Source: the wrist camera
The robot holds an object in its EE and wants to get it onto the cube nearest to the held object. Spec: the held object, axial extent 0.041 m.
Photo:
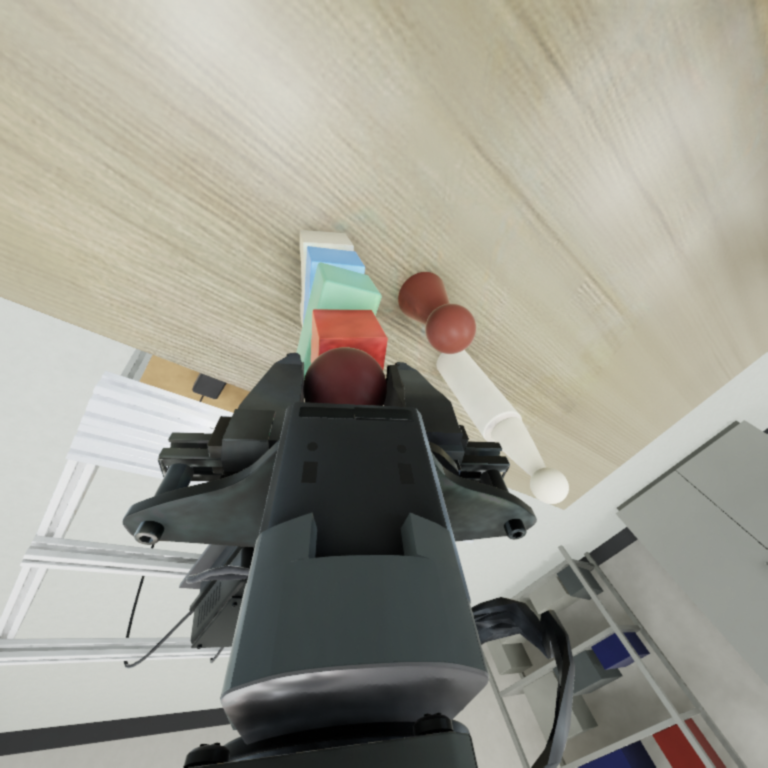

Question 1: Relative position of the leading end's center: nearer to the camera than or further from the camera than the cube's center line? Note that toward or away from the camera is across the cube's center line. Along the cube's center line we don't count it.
Nearer
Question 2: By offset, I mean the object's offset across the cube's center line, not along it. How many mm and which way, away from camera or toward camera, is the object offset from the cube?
1.1 mm toward the camera.
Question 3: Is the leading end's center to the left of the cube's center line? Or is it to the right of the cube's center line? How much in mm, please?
Left, 3.5 mm
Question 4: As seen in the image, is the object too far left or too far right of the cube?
Too far left
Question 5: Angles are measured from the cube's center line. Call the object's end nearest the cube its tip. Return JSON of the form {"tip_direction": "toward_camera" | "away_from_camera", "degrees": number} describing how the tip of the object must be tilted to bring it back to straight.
{"tip_direction": "toward_camera", "degrees": 2}
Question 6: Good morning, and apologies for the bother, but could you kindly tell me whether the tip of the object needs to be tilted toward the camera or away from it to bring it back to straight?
Toward
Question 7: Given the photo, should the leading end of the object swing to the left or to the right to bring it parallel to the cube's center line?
Left
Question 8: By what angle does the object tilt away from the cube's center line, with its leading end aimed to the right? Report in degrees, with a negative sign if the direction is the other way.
10
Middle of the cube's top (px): [352, 368]
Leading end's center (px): [345, 375]
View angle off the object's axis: 35°
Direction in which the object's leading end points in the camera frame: [-0.07, -0.59, 0.80]
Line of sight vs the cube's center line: 35°
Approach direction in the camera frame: [-0.25, -0.58, 0.78]
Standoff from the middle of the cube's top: 5.2 mm
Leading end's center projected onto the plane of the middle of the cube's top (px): [343, 369]
